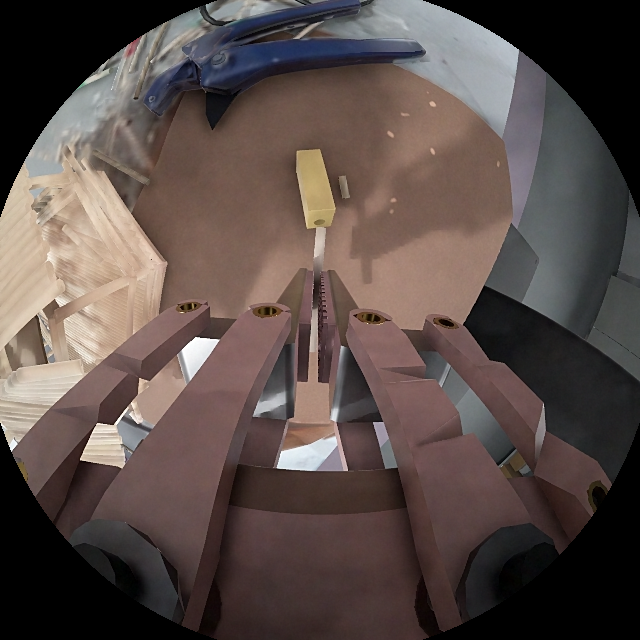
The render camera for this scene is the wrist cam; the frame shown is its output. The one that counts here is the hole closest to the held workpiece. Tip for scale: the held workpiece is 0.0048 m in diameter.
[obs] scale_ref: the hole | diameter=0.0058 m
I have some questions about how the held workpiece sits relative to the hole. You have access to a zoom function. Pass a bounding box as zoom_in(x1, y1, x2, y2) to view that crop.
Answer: zoom_in(290, 200, 390, 300)
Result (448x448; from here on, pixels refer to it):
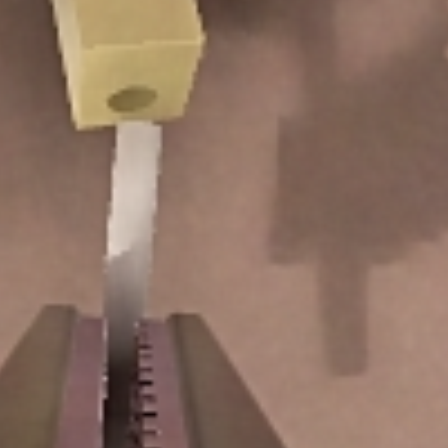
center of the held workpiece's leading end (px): [139, 126]
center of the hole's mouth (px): [132, 99]
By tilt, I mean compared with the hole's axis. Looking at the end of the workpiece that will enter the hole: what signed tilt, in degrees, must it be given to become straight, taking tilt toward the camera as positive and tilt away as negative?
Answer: -11°
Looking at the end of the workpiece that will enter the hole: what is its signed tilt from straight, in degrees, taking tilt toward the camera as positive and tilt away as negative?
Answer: 11°
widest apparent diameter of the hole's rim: 52 px
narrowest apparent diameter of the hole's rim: 24 px
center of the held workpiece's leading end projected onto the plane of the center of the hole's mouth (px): [133, 99]
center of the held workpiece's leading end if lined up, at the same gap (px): [137, 126]
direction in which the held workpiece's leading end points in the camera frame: [0.08, -0.99, -0.14]
